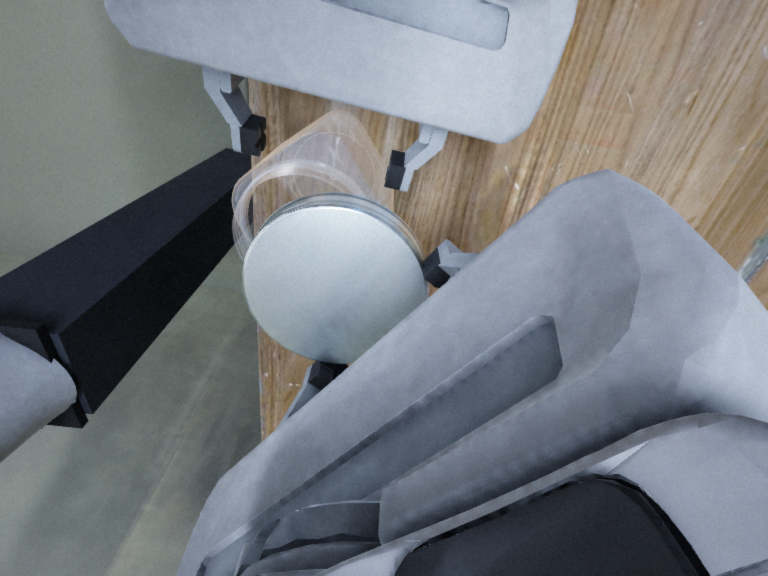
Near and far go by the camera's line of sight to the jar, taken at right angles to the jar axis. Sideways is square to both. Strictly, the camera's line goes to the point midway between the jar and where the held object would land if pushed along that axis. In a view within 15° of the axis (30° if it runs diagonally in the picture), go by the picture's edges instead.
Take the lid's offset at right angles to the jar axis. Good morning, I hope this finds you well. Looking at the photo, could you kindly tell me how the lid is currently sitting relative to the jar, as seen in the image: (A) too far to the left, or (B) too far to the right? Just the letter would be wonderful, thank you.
B
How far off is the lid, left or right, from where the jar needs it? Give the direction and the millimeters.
23.8 mm right
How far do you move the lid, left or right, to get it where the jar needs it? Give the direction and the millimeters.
23.8 mm left
